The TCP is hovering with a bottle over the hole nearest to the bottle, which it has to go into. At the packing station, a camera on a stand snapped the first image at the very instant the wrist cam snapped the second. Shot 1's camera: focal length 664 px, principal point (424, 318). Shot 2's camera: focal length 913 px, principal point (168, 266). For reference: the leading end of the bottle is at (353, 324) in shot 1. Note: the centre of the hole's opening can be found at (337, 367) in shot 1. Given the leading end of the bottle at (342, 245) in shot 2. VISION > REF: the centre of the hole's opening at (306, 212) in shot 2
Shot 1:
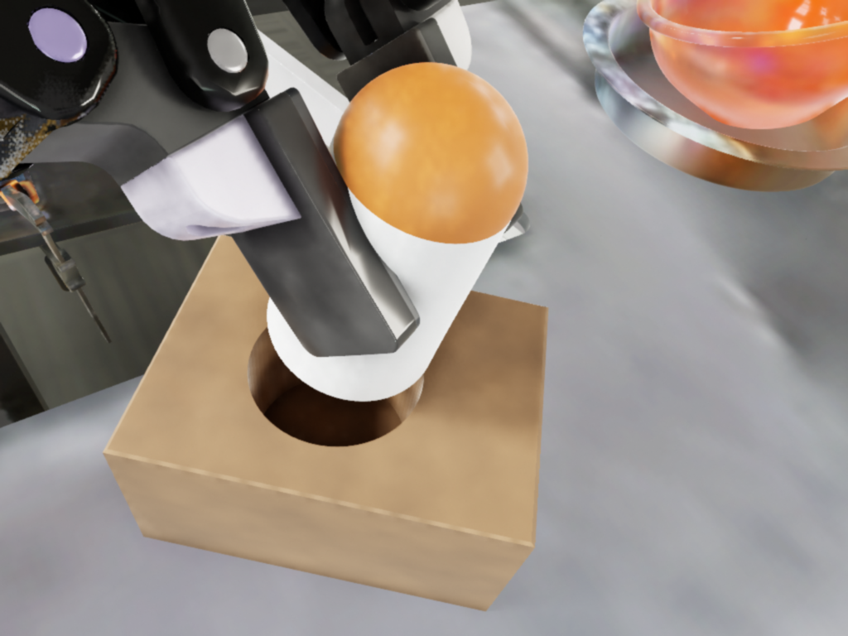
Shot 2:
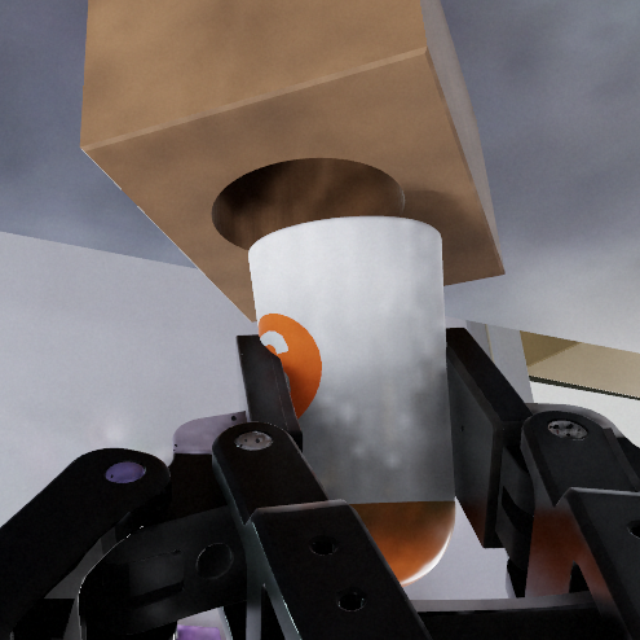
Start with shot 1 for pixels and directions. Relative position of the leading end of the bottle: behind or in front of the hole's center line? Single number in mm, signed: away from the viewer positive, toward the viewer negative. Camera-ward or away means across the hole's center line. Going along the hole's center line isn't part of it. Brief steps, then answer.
Shot 1: leading end at (353, 324), hole at (337, 367)
Shot 2: leading end at (342, 245), hole at (306, 212)
Let g be the gap along the axis, d the offset away from shot 1's camera, and s the offset to the right in shot 1
s ≈ 2.4 mm
In shot 1 it looks 9.0 mm out along the axis: 0.56 g + 0.83 d - 0.01 s = 9.0
In shot 2 it looks 6.6 mm out along the axis: 0.86 g - 0.22 d + 0.46 s = 6.6
Solving: g = 7.8 mm, d = 5.6 mm
Answer: 5.6
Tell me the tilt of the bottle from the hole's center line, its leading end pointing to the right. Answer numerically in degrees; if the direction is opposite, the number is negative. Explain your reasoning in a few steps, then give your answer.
Leading end at (353, 324)
50 mm back along its center line: (438, 146)
If it were straight, that would be at (374, 113)
The difference has a component of 66.1 px to the right
At about 6.91 px/mm, that's 66.1 / 6.91 = 9.6 mm
Its tail end leans asin(9.6 / 50) = 11° that way, so its leading end points to the left
Answer: -11
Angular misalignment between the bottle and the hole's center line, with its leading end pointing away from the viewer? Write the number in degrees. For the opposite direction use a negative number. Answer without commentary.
5
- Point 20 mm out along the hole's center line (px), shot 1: (342, 306)
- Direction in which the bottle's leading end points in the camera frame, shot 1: [-0.33, 0.52, 0.79]
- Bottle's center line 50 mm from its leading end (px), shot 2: (368, 528)
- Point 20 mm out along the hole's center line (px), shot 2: (314, 308)
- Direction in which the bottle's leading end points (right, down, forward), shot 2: [-0.03, -0.96, 0.27]
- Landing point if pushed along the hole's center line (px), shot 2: (339, 208)
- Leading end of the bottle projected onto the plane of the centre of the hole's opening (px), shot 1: (350, 347)
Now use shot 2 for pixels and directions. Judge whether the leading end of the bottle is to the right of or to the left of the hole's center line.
Right
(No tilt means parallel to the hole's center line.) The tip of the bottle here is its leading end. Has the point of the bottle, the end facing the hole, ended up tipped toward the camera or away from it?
Toward the camera
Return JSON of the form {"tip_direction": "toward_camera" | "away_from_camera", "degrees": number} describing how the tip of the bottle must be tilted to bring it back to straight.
{"tip_direction": "away_from_camera", "degrees": 12}
